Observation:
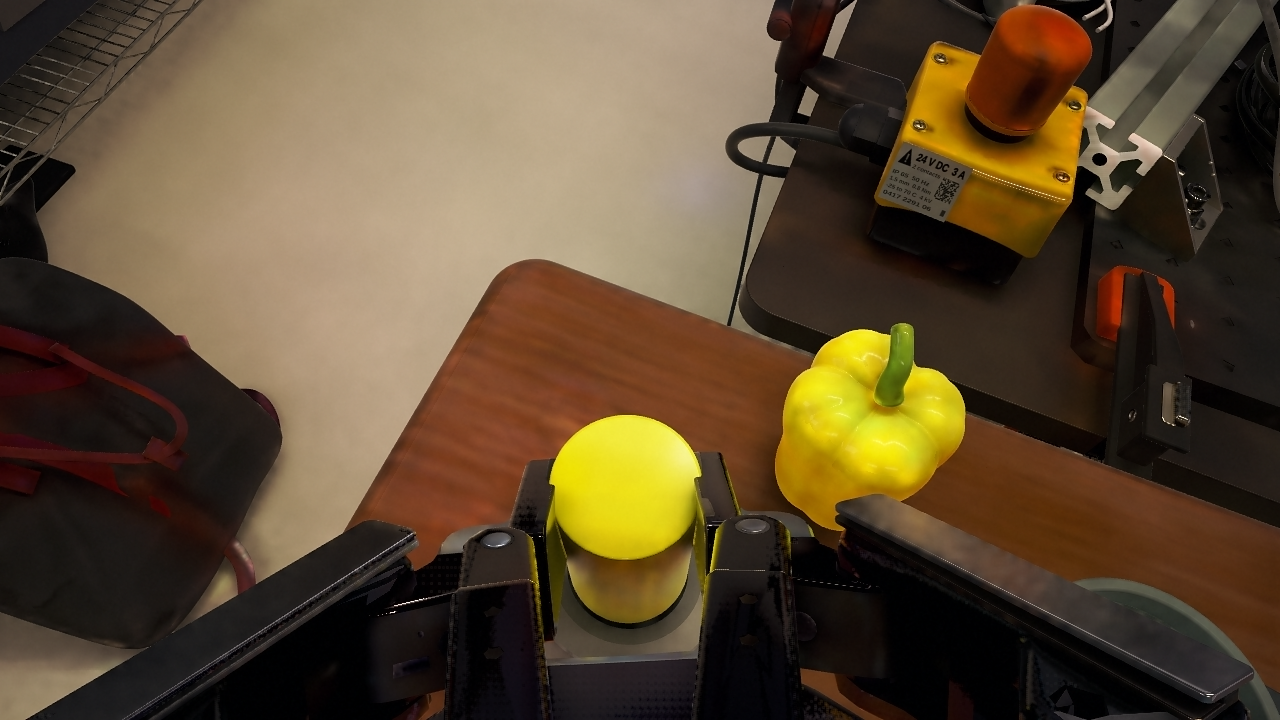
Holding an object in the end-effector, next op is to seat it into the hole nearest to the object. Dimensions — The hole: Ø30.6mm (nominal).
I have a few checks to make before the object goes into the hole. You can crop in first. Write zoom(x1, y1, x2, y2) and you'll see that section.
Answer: zoom(490, 410, 770, 690)
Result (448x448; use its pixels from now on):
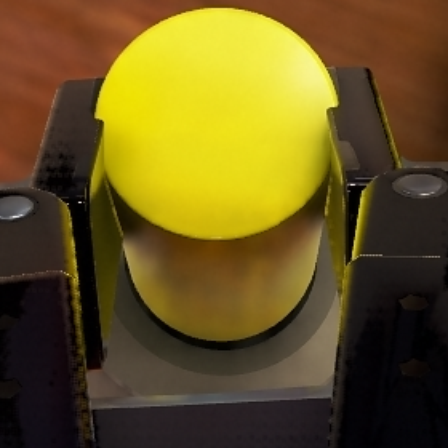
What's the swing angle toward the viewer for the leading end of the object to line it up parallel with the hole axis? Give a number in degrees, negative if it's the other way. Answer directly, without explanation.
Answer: 6
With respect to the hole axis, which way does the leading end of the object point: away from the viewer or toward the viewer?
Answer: Away
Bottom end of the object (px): (222, 245)
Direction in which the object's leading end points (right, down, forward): [0.00, 0.46, 0.89]
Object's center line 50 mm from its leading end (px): (217, 139)
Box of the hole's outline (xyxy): [124, 163, 316, 349]
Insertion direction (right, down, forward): [-0.12, 0.53, 0.84]
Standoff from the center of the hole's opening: 3.6 mm
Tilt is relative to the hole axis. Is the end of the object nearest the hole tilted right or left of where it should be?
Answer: right
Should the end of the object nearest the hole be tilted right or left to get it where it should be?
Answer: left
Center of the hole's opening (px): (221, 253)
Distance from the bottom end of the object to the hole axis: 0.2 mm
